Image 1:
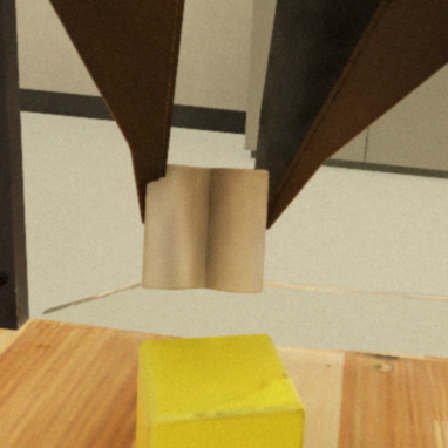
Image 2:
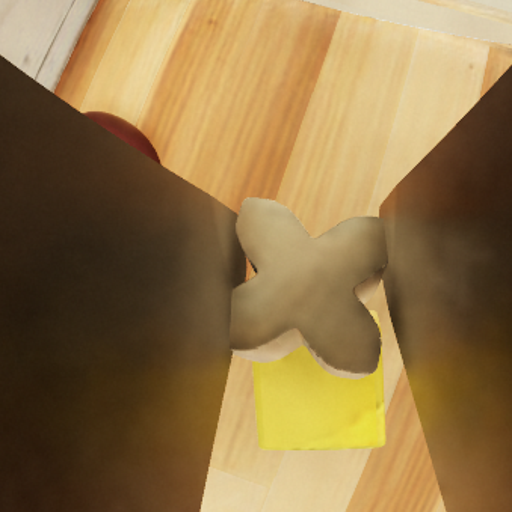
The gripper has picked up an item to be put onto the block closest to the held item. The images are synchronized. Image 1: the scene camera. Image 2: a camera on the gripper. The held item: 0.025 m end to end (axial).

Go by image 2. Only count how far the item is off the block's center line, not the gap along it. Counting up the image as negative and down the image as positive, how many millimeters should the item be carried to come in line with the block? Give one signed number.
+20.1 mm

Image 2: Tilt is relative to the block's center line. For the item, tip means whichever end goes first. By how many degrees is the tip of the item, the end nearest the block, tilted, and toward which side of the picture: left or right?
2° to the left

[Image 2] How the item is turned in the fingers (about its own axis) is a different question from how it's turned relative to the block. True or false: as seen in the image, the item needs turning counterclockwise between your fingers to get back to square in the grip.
True

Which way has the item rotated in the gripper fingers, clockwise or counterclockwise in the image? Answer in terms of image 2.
Clockwise

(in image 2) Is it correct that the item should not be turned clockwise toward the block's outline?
Yes

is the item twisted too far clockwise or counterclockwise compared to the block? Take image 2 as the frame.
clockwise

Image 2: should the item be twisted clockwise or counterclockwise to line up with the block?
counterclockwise

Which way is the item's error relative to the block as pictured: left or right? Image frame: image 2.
Left

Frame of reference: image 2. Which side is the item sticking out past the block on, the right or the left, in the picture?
left

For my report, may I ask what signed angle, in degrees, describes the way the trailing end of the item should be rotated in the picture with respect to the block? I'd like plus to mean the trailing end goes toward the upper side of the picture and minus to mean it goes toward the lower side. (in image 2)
-18°

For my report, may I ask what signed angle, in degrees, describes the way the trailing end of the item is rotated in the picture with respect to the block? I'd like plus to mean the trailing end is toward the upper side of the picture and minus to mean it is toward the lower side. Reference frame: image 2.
+18°
